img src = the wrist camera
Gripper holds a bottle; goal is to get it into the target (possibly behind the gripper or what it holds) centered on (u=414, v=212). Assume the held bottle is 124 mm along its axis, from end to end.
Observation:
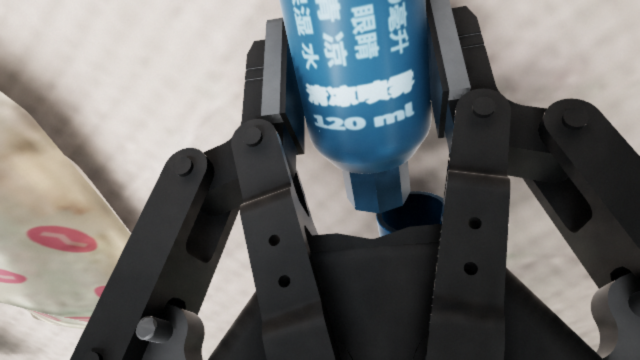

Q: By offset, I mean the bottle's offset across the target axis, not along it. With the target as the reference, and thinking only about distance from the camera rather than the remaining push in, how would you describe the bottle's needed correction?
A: Further from the camera
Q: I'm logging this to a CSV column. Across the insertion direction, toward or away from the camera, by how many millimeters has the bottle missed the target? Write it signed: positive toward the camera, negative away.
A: 3.0
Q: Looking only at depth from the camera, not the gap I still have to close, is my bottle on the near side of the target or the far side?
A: It's on the near side.
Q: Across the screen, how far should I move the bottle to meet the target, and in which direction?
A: 12.2 mm to the right
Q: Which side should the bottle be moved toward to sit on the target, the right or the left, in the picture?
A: right
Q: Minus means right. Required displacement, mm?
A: -12.2 mm
